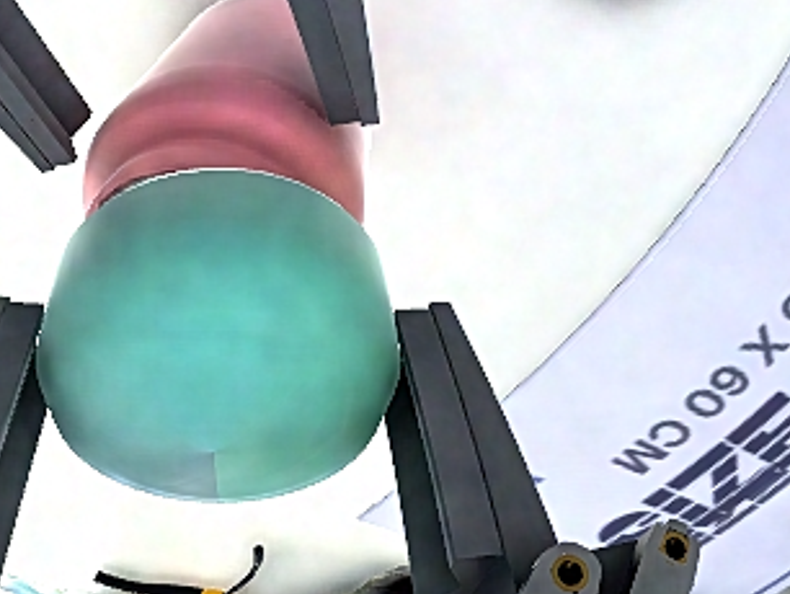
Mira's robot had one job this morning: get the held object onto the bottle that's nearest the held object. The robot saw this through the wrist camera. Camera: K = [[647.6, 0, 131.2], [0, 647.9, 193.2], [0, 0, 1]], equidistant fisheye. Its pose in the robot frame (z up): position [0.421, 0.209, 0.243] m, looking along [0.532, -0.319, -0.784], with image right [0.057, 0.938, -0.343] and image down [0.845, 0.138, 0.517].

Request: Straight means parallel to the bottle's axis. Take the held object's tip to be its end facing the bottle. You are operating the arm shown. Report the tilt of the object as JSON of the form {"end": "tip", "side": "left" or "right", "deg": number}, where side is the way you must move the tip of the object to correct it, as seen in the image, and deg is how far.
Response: {"end": "tip", "side": "right", "deg": 13}
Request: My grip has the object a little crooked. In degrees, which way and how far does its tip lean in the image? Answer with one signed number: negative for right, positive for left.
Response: 13°
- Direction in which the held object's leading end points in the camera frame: [0.13, -0.55, 0.83]
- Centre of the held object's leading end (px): (219, 299)
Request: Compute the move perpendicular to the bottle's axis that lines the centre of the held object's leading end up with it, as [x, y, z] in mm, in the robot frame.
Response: [-0.1, -9.3, 0.0]
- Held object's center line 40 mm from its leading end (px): (213, 448)
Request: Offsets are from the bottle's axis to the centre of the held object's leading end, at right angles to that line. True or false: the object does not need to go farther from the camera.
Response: False
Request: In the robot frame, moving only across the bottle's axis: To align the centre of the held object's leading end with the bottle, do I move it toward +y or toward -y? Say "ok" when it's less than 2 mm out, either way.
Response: -y
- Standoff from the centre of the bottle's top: 0.97 cm
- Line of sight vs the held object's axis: 43 degrees
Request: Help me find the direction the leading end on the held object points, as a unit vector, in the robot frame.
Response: [-0.02, -0.22, -0.97]
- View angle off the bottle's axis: 41 degrees
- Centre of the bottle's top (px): (191, 266)
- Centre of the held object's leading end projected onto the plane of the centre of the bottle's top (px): (229, 273)
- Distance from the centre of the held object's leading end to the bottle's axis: 0.93 cm
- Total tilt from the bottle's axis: 13 degrees
